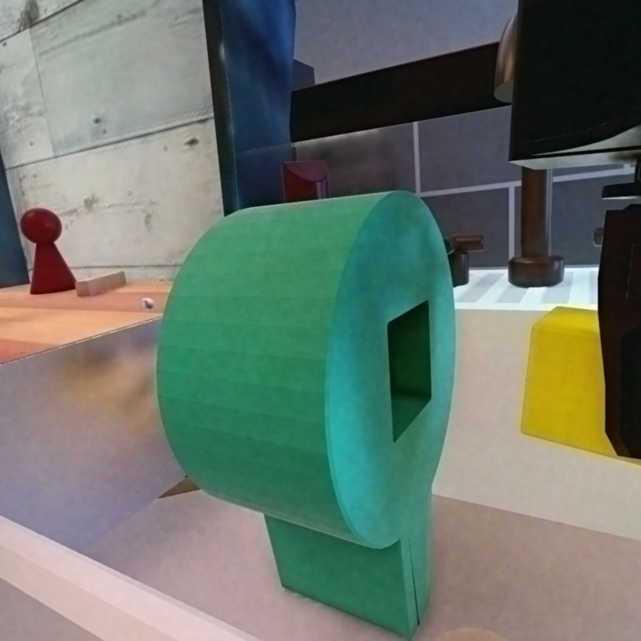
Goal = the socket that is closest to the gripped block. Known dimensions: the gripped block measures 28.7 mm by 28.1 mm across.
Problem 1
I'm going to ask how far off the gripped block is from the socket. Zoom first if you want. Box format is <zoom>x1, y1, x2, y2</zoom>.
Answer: <zoom>291, 260, 641, 610</zoom>
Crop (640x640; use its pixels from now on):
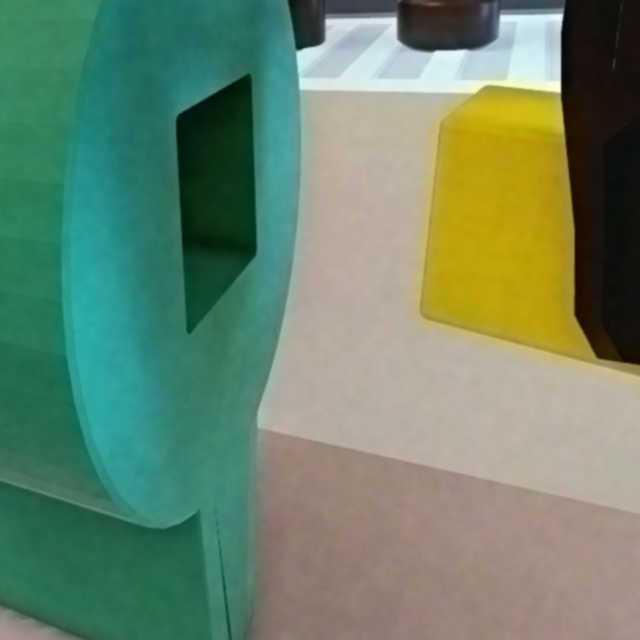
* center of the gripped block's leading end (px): (451, 193)
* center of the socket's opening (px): (221, 194)
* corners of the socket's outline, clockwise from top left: (175, 116), (251, 71), (257, 253), (187, 337)
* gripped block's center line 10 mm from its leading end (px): (530, 207)
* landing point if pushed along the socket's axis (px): (227, 175)
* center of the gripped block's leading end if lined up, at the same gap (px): (448, 214)
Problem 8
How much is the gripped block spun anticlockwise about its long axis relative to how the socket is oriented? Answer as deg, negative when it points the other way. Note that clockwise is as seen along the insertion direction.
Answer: -2
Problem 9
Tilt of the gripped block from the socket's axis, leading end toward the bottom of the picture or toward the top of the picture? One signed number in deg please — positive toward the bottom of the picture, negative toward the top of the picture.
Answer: -6
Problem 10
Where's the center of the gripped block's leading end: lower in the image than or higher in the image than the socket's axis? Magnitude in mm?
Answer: higher, 3 mm
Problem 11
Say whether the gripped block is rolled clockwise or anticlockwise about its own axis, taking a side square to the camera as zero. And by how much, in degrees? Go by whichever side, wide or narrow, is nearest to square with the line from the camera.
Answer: anticlockwise, 17°
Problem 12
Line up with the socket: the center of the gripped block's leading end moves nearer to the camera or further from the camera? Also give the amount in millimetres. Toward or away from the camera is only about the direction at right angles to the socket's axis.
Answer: nearer, 2 mm
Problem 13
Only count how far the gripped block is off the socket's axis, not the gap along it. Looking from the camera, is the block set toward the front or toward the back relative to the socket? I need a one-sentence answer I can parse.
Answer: It is set toward the back.
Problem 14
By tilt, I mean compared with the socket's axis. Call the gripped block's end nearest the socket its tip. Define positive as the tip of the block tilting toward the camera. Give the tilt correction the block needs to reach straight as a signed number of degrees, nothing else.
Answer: 4
